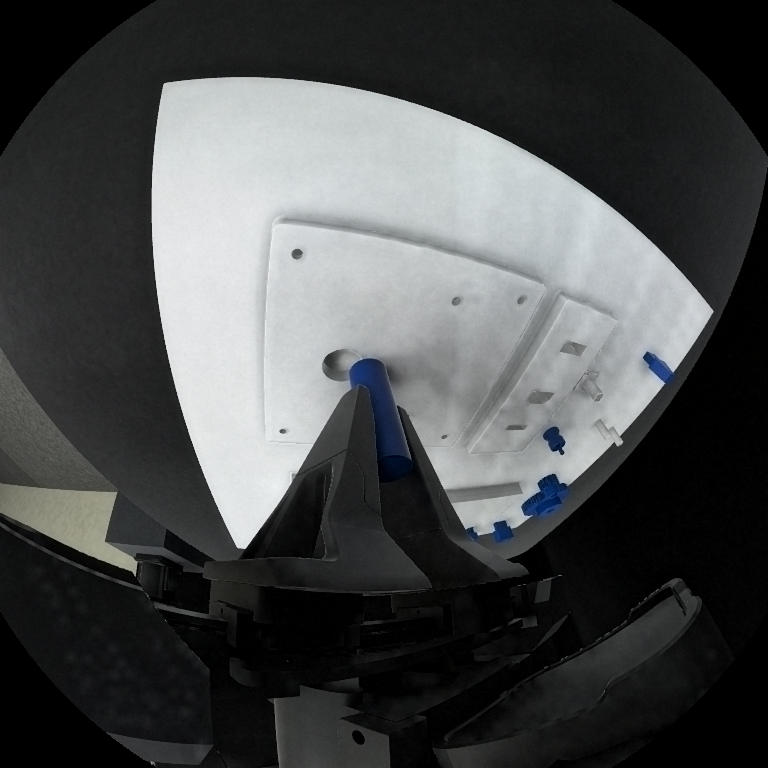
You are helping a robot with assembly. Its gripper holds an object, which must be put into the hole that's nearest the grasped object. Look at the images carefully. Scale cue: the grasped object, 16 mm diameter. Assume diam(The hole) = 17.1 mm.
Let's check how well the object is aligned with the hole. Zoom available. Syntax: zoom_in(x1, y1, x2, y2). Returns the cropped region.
zoom_in(270, 320, 440, 490)
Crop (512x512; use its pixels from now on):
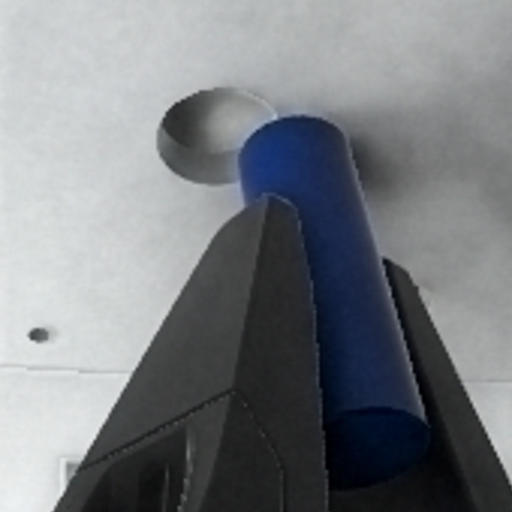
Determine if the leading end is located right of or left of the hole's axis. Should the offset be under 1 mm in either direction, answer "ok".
right
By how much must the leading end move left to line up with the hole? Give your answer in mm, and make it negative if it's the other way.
10
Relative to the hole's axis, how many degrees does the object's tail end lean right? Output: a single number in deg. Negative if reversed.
1
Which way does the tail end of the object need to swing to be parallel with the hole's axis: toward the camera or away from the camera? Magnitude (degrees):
away, 1°
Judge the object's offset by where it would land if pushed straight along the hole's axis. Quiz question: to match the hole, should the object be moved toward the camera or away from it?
Toward it
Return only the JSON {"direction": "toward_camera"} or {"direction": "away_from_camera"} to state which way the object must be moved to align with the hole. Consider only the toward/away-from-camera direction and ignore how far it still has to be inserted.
{"direction": "toward_camera"}
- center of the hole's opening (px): (219,139)
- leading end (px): (294,158)
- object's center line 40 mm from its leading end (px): (342,387)
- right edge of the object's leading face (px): (349,150)
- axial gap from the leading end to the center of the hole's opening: 0 mm
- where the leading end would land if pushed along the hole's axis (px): (293,156)
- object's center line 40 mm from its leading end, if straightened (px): (339,391)
